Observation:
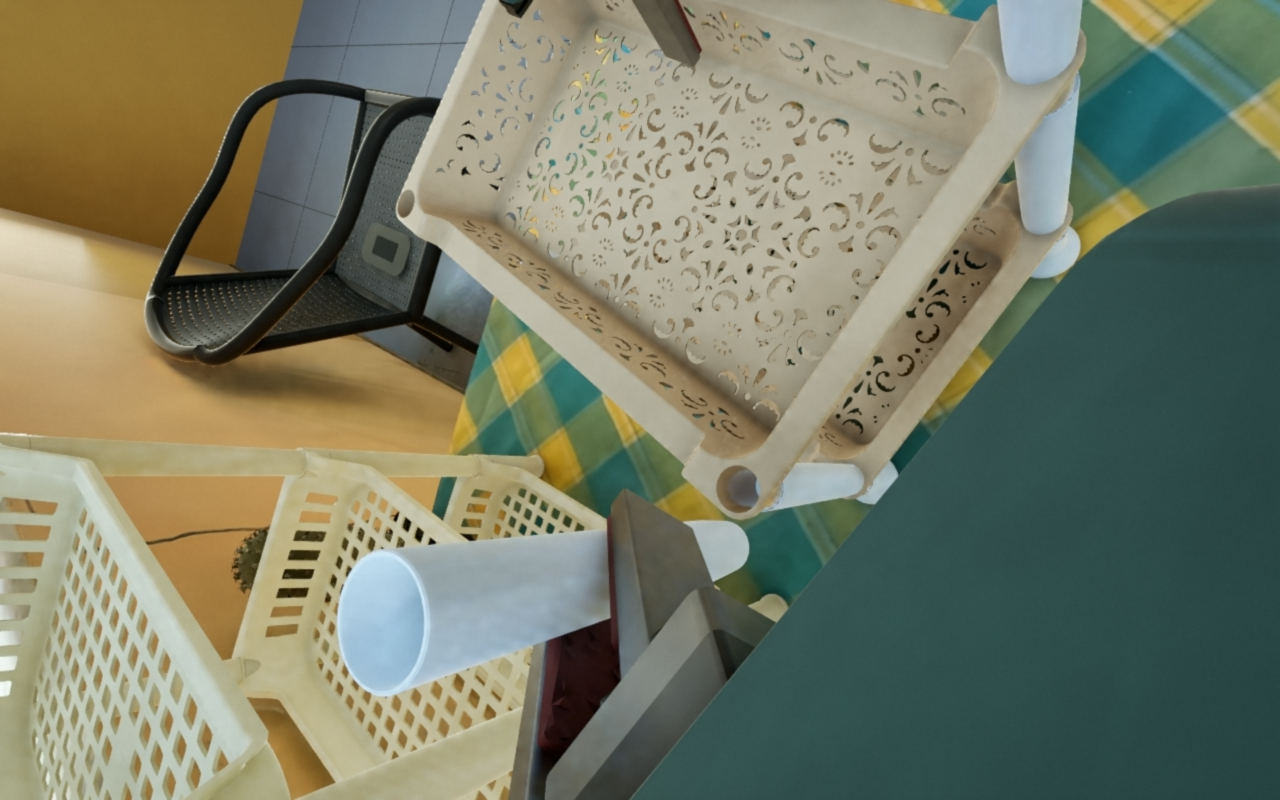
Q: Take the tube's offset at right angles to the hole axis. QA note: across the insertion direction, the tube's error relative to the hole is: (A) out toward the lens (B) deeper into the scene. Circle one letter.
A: A
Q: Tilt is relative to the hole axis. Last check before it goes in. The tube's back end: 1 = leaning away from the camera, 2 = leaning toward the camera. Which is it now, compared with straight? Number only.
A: 2
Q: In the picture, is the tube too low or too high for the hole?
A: It's too low in the picture.
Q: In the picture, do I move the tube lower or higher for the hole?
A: Move it higher in the picture.
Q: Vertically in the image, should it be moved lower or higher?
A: Higher
